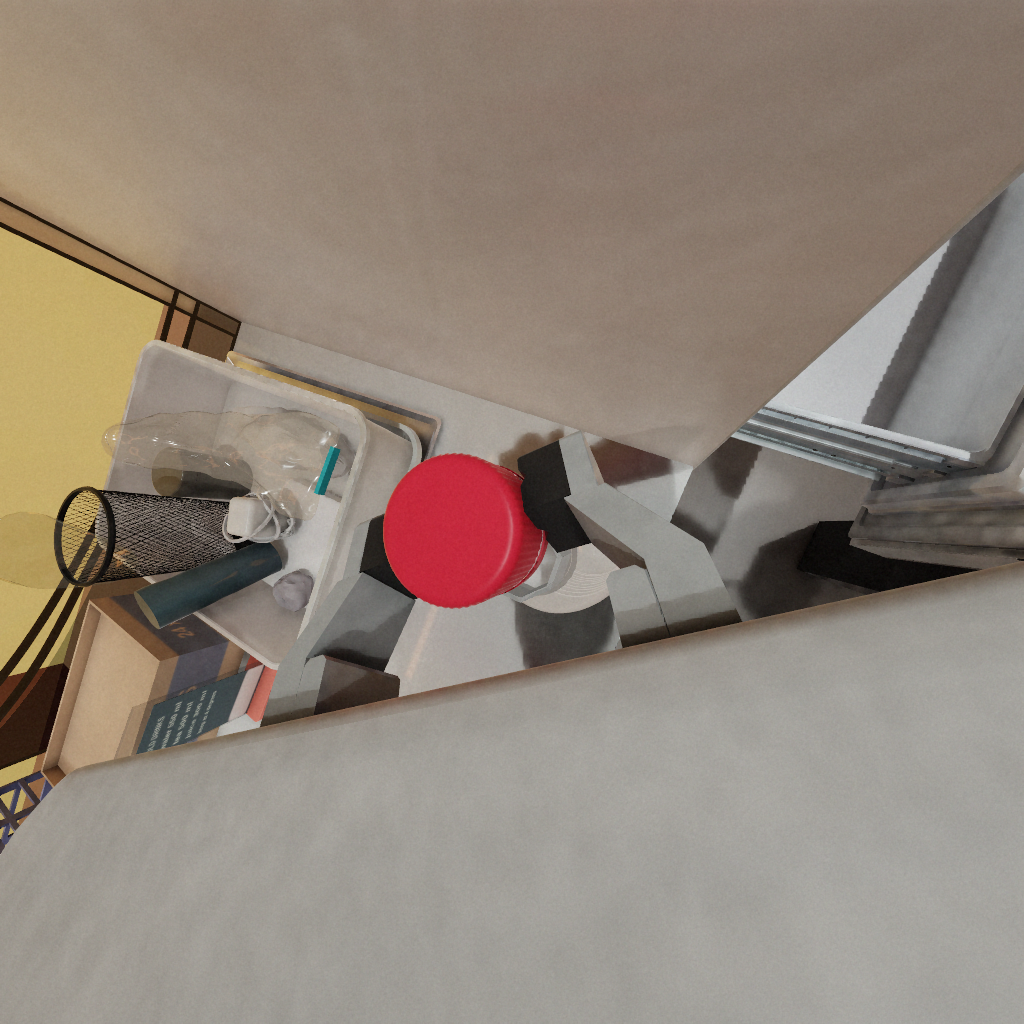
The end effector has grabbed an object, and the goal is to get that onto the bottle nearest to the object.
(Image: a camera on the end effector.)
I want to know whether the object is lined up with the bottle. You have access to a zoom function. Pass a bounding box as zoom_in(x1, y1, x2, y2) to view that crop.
zoom_in(400, 450, 630, 680)
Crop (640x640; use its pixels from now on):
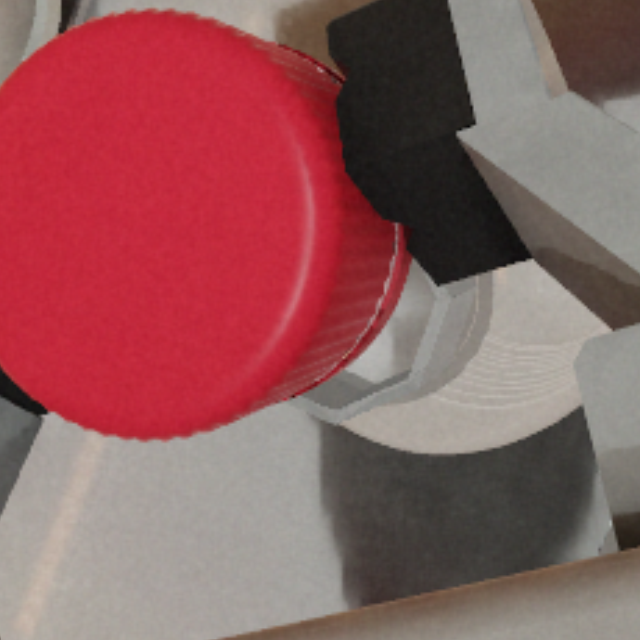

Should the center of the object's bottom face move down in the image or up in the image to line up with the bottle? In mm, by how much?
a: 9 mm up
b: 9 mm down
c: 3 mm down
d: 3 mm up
b

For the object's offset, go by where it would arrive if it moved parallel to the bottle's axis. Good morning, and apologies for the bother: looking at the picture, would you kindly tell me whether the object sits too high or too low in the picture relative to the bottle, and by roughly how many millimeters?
Too high, by 9 mm
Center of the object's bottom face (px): (242, 221)
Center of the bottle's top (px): (329, 300)
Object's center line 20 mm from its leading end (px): (134, 222)
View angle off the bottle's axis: 18.3 degrees
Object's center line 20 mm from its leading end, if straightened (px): (132, 225)
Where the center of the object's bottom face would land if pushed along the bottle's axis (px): (313, 219)
